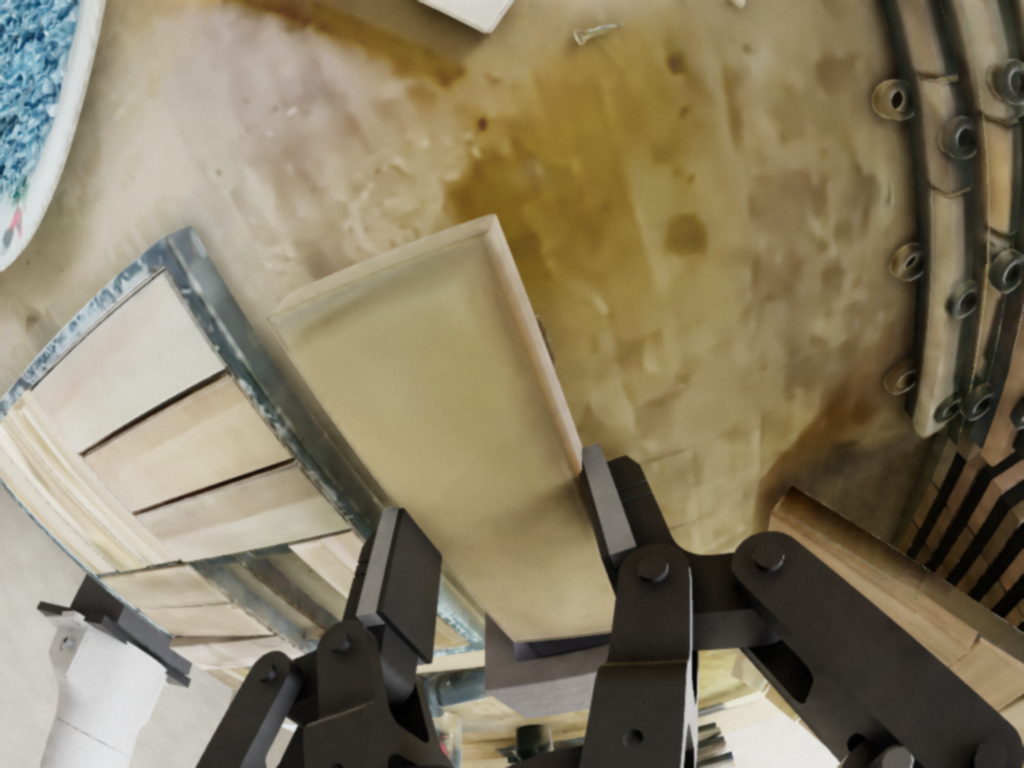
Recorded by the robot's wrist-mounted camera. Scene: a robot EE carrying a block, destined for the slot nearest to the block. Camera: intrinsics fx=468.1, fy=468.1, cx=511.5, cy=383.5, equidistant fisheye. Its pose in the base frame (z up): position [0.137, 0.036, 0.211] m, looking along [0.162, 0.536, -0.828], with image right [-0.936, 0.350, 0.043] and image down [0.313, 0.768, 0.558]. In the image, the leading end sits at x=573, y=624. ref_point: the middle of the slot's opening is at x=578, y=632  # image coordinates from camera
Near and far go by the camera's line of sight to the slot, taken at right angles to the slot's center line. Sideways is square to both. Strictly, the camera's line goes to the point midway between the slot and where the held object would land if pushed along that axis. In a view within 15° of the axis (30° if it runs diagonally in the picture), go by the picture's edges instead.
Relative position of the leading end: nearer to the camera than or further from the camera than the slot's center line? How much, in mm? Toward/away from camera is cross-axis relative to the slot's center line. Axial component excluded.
Further, 2.5 mm
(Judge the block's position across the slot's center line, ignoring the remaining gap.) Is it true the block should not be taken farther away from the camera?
Yes
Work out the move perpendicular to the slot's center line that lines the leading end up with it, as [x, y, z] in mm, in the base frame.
[-0.7, 0.0, 2.5]
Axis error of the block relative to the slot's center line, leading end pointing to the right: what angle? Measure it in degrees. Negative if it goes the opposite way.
-1
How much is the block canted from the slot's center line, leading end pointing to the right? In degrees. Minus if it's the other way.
-1
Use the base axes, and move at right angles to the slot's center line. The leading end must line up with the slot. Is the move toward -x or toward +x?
-x
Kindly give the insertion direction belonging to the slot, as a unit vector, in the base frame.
[0.00, 1.00, 0.00]
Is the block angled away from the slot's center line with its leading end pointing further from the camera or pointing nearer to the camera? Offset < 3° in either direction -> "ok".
ok
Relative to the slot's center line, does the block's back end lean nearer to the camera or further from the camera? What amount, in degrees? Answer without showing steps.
Nearer, 1°
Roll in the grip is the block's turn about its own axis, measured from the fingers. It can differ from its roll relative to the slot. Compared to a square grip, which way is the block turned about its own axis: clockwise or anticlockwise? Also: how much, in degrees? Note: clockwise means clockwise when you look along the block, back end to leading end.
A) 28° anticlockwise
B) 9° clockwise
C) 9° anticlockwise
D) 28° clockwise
B
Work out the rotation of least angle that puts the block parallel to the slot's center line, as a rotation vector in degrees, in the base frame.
[0, 0, 1]
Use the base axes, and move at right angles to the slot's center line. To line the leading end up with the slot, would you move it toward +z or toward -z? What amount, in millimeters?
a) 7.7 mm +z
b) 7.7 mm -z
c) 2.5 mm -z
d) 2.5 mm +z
d
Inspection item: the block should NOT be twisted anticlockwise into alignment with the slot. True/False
False
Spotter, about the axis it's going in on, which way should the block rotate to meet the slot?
Counterclockwise
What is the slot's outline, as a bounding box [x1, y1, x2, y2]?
[513, 598, 648, 662]
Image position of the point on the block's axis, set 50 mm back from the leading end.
x=533, y=559
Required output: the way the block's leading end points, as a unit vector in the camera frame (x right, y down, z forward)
[0.33, 0.77, 0.54]
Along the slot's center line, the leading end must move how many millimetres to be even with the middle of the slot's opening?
3.1 mm
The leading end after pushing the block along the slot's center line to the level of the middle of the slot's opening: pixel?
x=575, y=627
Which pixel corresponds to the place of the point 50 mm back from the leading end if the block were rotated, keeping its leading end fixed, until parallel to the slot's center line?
x=531, y=558
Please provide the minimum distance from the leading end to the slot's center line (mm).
2.6 mm
